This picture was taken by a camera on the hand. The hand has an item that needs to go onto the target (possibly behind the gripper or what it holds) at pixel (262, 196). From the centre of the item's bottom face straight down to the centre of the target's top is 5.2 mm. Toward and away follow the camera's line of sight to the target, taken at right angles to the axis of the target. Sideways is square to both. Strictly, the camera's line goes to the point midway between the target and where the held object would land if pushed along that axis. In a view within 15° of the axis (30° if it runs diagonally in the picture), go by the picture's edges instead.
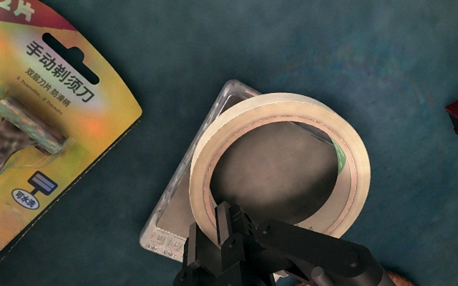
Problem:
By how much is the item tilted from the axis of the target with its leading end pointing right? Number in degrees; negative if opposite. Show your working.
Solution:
Leading end at (274, 174)
10 mm back along its center line: (277, 181)
If it were straight, that would be at (278, 182)
The difference has a component of 0.4 px left
At about 1.78 px/mm, that's 0.4 / 1.78 = 0.2 mm
Its tail end leans asin(0.2 / 10) = 1° that way, so its leading end points right
Answer: +1

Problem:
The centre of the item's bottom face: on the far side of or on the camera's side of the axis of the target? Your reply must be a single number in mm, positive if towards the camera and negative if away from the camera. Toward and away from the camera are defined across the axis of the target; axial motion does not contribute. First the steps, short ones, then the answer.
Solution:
Leading end at (274, 174), target at (262, 196)
Gap along the axis ≈ 5.2 mm
Pushed straight on, it lands at (272, 170)
Its miss has a component of 20.9 px towards the camera
Scale that way ≈ 1.41 px/mm
Offset = 20.9 / 1.41 = 14.8 mm
Answer: +14.8

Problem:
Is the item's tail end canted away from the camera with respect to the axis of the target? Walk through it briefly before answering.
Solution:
If it were straight, the item would be seen about 30° from end-on
It's seen about 28° from end-on
Its tail end leans 30 - 28 = 2° towards the camera, so its leading end points away from the camera
Answer: No

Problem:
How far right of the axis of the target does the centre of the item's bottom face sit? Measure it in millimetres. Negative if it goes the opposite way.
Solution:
+11.9
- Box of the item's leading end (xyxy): [190, 92, 355, 243]
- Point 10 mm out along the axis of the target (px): (265, 205)
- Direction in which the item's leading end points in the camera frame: [-0.07, -0.36, 0.93]
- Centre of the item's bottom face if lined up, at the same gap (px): (264, 201)
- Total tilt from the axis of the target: 3°
